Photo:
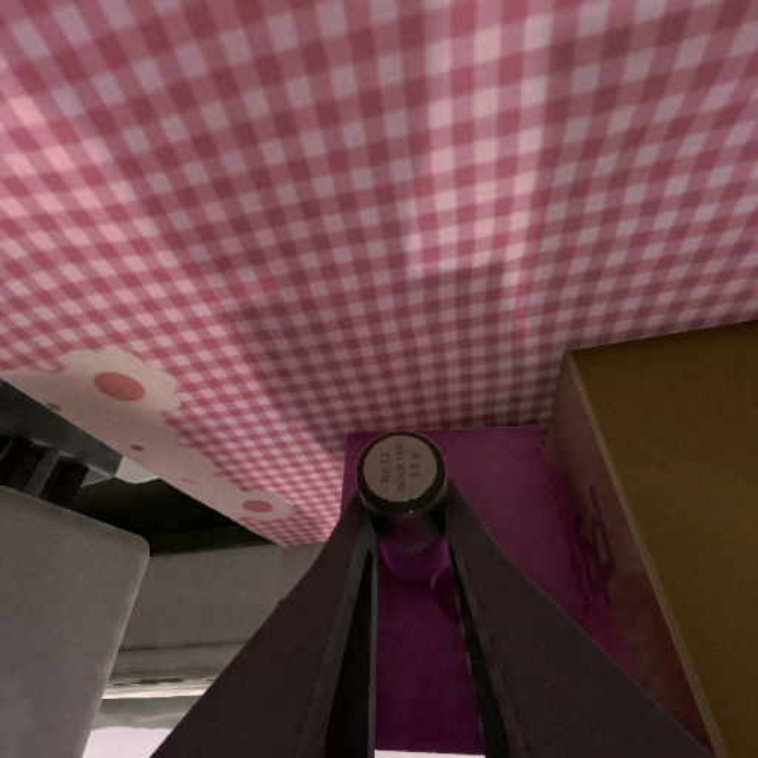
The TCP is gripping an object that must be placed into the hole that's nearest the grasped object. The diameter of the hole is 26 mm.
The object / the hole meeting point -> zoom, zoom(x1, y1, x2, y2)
zoom(260, 430, 560, 730)
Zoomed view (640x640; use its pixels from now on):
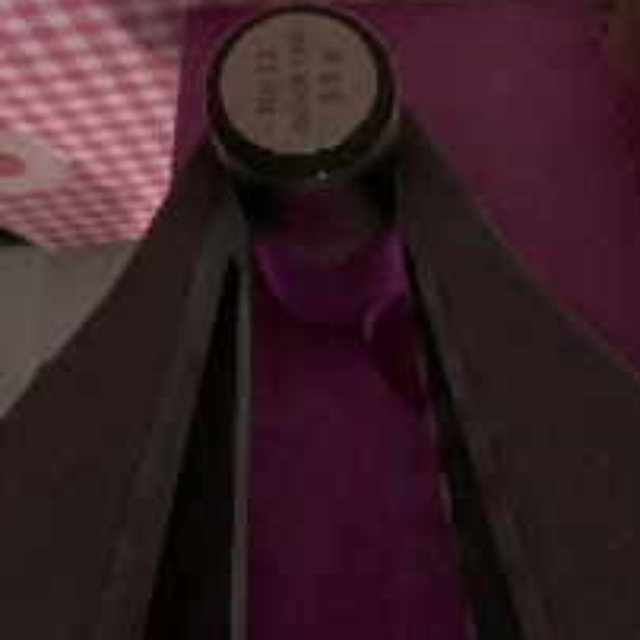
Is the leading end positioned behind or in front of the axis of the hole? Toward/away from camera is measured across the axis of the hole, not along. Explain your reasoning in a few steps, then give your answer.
Leading end at (330, 249), hole at (454, 322)
Gap along the axis ≈ 1.9 mm
Pushed straight in, it lands at (330, 253)
Its miss has a component of 55.3 px away from the viewer
Scale that way ≈ 6.99 px/mm
Offset = 55.3 / 6.99 = 7.9 mm
Answer: Behind
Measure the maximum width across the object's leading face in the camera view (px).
141 px
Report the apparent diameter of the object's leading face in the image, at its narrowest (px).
137 px
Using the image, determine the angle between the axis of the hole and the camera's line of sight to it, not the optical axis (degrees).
14 deg
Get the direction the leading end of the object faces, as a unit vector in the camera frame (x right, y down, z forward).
[0.13, 0.66, 0.74]
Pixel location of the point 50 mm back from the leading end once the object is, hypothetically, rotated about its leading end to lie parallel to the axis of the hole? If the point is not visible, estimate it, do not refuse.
(308, 104)
